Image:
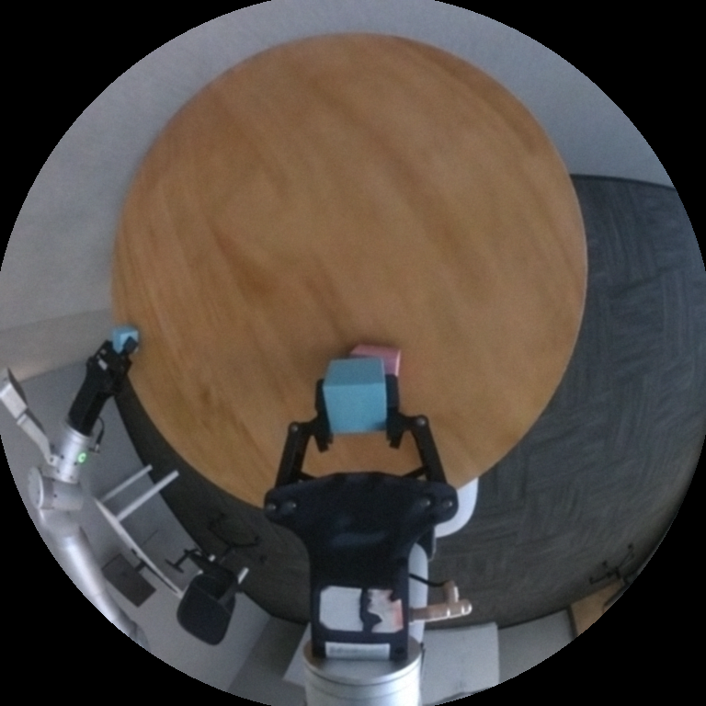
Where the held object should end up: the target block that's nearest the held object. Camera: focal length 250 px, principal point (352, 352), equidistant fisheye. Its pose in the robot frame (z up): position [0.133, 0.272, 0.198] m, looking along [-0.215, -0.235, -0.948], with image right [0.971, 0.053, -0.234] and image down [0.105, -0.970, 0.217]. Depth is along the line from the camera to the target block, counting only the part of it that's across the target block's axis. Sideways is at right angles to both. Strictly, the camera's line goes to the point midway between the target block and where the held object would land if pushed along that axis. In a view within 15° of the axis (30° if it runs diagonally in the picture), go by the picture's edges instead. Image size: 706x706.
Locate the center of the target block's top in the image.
(371, 378)
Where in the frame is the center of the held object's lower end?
(358, 380)
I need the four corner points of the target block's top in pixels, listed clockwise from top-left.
(348, 352), (398, 358), (392, 404), (346, 397)
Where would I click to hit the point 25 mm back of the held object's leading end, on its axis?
(356, 404)
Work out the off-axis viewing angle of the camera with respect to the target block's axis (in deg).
21°
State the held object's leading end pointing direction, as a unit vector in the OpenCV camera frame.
[0.05, -0.40, 0.91]
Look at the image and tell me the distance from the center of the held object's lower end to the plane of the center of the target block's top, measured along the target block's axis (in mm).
6 mm
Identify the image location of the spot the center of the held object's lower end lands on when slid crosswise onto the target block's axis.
(369, 382)
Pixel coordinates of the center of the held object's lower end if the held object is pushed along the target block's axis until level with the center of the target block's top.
(360, 377)
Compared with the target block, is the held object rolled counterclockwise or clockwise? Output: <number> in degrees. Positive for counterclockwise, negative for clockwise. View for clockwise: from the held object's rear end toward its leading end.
7
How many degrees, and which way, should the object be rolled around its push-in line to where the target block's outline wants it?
7° clockwise.
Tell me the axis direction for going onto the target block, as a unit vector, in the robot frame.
[0.00, 0.00, -1.00]
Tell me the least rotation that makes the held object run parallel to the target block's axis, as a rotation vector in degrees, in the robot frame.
[-10, -11, 0]
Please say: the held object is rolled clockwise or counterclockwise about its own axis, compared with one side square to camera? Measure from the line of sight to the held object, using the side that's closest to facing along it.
counterclockwise
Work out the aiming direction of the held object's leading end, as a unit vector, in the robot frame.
[-0.19, 0.18, -0.97]
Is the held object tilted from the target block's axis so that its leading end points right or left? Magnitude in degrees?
left, 14°
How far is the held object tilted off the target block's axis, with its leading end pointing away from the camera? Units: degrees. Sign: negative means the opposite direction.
-5
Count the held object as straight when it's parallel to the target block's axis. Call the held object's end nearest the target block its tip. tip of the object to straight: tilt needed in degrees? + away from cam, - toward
+5°
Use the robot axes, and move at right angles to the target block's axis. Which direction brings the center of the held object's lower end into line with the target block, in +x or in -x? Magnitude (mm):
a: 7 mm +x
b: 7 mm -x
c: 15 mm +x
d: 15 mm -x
a
